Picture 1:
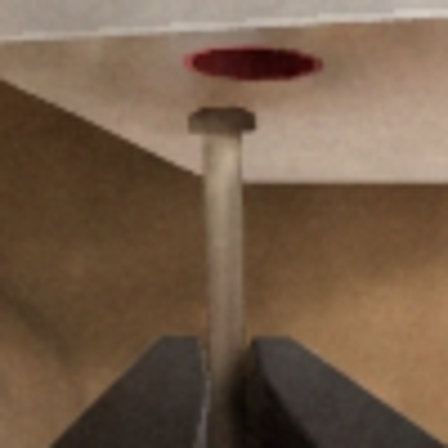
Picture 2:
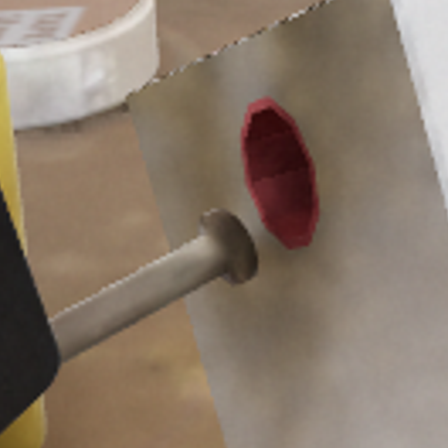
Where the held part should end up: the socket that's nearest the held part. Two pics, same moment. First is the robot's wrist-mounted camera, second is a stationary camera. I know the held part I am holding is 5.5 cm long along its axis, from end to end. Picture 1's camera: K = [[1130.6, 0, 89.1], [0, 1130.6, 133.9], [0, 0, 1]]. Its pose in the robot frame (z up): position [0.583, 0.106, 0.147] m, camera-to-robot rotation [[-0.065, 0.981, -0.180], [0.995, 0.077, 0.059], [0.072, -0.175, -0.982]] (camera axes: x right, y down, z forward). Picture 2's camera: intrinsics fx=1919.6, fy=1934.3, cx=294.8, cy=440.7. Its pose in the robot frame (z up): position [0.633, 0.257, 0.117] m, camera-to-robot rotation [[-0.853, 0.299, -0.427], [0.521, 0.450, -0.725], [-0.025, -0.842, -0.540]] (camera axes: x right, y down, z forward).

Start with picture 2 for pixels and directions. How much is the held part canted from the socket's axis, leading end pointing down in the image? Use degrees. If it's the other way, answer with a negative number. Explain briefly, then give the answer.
Leading end at [242, 238]
10 mm back along its center line: [149, 290]
If it were straight, that would be at [141, 268]
The difference has a component of 22.9 px down in the image
At about 11.87 px/mm, that's 22.9 / 11.87 = 1.9 mm
Its tail end leans asin(1.9 / 10) = 11° that way, so its leading end points up in the image
Answer: -11

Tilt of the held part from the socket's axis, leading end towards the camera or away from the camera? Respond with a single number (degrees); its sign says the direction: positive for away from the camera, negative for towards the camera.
0

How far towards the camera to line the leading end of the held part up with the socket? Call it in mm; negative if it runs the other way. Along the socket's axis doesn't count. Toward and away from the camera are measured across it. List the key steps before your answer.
Picture 2: leading end at [242, 238], socket at [278, 174]
Picture 1: leading end at [222, 107], socket at [251, 64]
Let g be the gap along the axis, d the offset away from picture 2's camera, and s the offset downward in picture 2
s ≈ 4.4 mm
In picture 2 it looks 4.5 mm out along the axis: 0.89 g + 0.46 d - 0.01 s = 4.5
In picture 1 it looks -2.7 mm across the axis (right is positive): -0.95 d + 0.3 s = -2.7
Solving: g = 2.9 mm, d = 4.2 mm
Answer: +4.2
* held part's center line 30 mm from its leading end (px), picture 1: [226, 419]
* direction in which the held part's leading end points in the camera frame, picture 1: [-0.01, -1.00, 0.00]
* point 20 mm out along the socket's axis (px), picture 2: [68, 233]
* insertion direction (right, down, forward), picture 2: [0.85, -0.30, 0.43]
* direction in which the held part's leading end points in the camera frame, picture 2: [0.79, -0.48, 0.39]
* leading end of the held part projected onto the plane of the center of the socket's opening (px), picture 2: [271, 230]
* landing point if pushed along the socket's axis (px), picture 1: [223, 77]

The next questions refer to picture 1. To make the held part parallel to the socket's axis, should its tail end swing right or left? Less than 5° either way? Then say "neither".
neither

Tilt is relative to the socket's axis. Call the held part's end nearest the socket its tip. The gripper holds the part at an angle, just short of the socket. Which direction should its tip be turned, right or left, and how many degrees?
Right, 3 degrees
